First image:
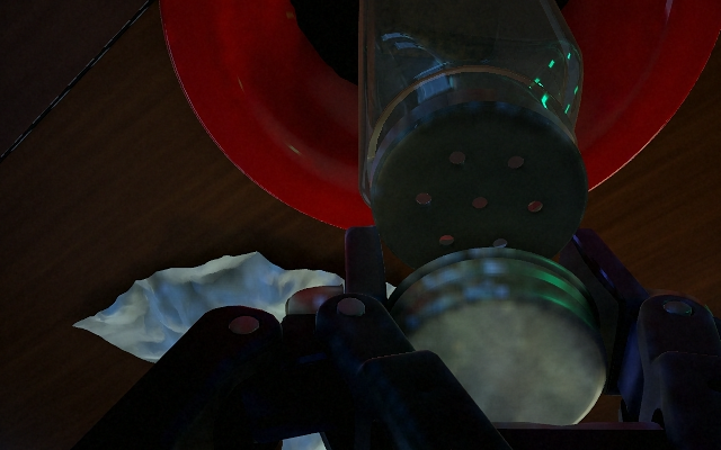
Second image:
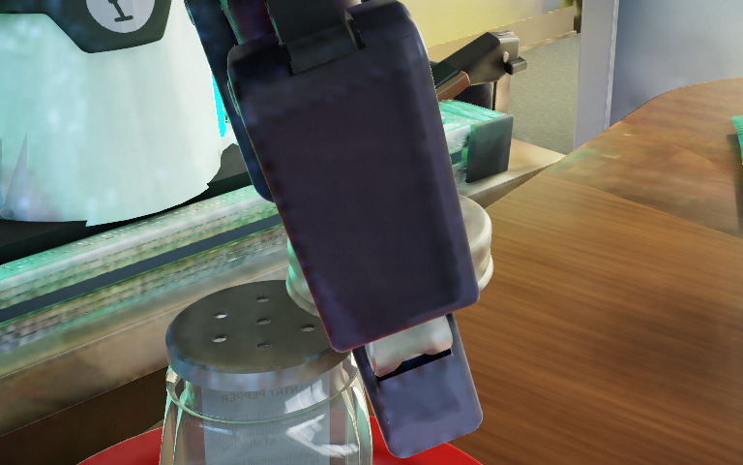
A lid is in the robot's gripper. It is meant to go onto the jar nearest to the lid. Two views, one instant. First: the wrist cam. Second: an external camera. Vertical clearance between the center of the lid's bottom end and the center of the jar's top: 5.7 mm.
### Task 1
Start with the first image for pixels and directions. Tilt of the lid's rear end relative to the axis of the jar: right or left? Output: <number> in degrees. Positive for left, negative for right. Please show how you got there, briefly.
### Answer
Leading end at (488, 335)
10 mm back along its center line: (496, 372)
If it were straight, that would be at (496, 373)
The difference has a component of 0.5 px left
At about 5.18 px/mm, that's 0.5 / 5.18 = 0.1 mm
Its rear end leans asin(0.1 / 10) = 1° that way, so its leading end points right
So: 1
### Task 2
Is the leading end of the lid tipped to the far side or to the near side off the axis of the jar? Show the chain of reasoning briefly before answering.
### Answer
If it were straight, the lid would be seen about 48° from end-on
It's seen about 46° from end-on
Its rear end leans 48 - 46 = 2° to the near side, so its leading end points to the far side
So: far side
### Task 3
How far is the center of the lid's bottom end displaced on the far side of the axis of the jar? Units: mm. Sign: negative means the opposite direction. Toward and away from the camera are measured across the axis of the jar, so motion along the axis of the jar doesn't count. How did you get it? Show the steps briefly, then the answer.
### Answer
The first image: leading end at (488, 335), jar at (479, 205)
The second image: leading end at (390, 273), jar at (264, 320)
Let g be the gap along the axis, d the offset away from the first image's camera, and s the offset to the right in the first image
s ≈ -4.4 mm
In the first image it looks 26.5 mm out along the axis: 0.62 g + 0.79 d + 0.02 s = 26.5
In the second image it looks 8.1 mm out along the axis: 0.88 g + 0.17 d + 0.44 s = 8.1
Solving: g = 5.8 mm, d = 29.1 mm
So: 29.1
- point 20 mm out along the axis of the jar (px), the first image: (499, 277)
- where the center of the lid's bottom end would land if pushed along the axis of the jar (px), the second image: (390, 296)
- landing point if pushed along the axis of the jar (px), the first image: (483, 316)
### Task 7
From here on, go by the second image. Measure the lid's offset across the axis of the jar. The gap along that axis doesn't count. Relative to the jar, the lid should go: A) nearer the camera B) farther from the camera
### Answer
A
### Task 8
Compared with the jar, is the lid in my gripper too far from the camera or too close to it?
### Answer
It's too far from the camera.
